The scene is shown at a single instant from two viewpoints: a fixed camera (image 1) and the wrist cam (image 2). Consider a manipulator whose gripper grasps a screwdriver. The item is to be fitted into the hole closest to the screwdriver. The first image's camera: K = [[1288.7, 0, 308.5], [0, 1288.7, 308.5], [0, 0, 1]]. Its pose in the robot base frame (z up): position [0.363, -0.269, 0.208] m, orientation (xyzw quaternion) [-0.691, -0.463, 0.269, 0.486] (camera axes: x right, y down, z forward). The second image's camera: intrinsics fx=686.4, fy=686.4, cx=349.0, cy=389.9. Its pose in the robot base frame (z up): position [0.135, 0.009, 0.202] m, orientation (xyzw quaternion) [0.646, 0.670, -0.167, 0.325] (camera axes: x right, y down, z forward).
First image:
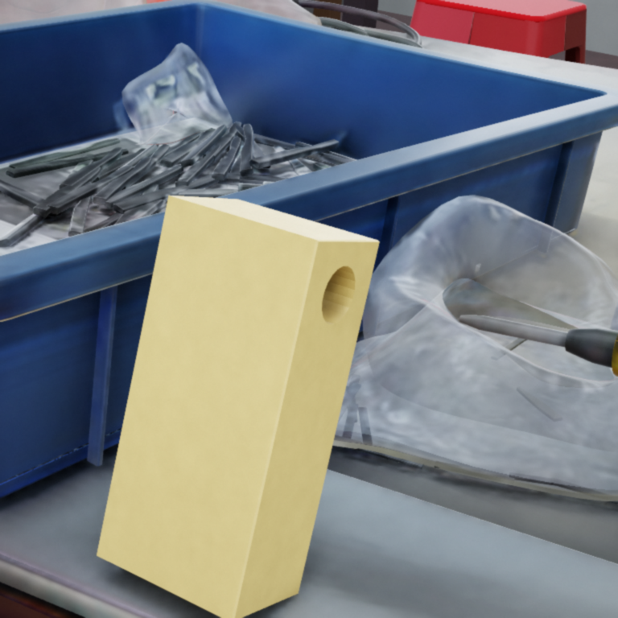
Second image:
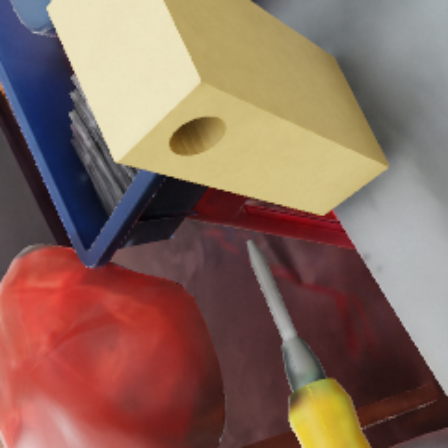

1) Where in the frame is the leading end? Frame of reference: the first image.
x=460, y=318
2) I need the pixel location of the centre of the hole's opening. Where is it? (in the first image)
x=338, y=295
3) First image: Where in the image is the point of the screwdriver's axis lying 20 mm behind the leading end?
x=542, y=334
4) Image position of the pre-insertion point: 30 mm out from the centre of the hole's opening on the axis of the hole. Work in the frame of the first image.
x=448, y=330
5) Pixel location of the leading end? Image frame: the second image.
x=250, y=241
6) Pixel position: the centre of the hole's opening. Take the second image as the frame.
x=197, y=136
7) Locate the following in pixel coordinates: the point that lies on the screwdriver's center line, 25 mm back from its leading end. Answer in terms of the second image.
x=289, y=337
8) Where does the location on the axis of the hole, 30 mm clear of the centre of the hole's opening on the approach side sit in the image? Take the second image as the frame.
x=248, y=244
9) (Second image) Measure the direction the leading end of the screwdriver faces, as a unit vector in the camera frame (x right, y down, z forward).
[-0.38, -0.89, 0.23]
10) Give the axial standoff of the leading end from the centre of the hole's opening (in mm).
31.2 mm
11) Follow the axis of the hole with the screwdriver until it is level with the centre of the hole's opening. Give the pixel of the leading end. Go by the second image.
x=196, y=127
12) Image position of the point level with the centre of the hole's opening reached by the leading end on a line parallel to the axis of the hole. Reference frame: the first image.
x=346, y=282
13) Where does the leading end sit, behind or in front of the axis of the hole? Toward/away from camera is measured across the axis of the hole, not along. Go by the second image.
In front
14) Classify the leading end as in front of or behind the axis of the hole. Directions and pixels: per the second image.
In front
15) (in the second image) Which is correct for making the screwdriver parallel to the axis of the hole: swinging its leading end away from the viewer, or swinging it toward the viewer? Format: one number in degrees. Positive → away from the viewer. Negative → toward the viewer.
-5.4
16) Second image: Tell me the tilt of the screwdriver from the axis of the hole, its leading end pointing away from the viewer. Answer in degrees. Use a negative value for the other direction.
5.4
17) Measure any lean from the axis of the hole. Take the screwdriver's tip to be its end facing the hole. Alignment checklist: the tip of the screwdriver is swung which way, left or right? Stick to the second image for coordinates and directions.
right
